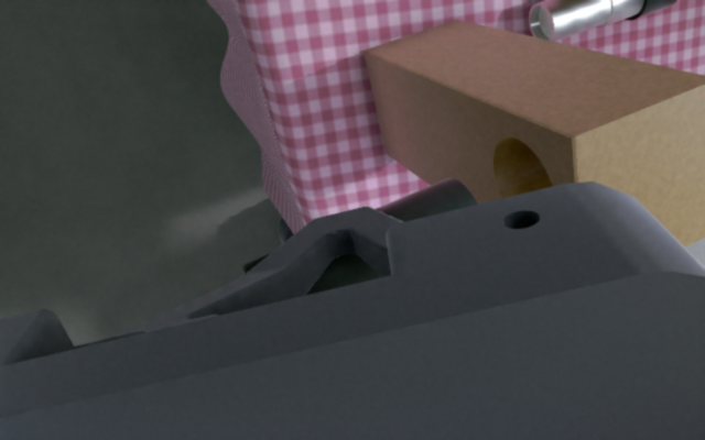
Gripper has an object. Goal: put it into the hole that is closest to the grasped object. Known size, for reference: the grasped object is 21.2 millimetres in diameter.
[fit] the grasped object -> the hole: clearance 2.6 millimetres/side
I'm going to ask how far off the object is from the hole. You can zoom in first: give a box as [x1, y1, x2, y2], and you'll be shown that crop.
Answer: [240, 10, 650, 420]
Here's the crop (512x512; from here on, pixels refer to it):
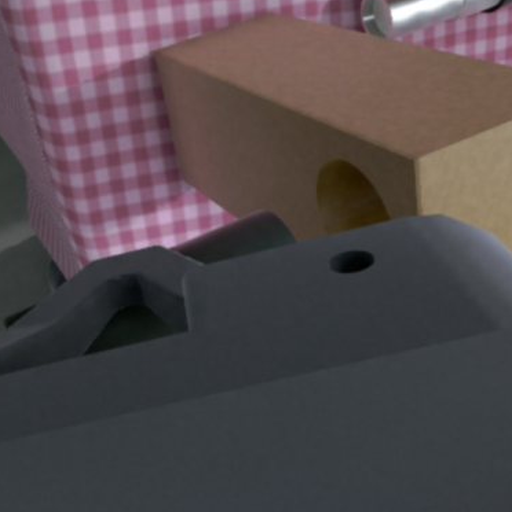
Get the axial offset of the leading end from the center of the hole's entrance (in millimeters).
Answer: 19.0
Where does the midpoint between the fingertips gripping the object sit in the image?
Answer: (143, 311)
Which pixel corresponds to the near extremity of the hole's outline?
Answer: (385, 207)
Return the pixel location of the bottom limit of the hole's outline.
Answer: (379, 281)
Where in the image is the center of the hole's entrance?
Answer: (353, 220)
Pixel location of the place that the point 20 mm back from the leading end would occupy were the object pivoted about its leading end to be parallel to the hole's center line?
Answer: (188, 299)
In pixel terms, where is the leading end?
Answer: (280, 260)
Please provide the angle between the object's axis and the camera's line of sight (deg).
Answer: 67
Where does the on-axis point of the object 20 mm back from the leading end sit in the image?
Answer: (189, 301)
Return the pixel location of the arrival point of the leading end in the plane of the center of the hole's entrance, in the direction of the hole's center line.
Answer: (364, 225)
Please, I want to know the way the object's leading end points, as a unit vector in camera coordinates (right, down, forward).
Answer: [0.90, -0.38, 0.23]
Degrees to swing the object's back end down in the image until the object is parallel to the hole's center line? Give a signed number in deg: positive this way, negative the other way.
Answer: -1
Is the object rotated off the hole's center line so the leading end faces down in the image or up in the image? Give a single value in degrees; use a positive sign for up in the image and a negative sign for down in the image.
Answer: 1
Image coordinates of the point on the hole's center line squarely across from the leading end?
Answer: (271, 254)
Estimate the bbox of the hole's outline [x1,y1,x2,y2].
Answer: [316, 158, 395, 281]
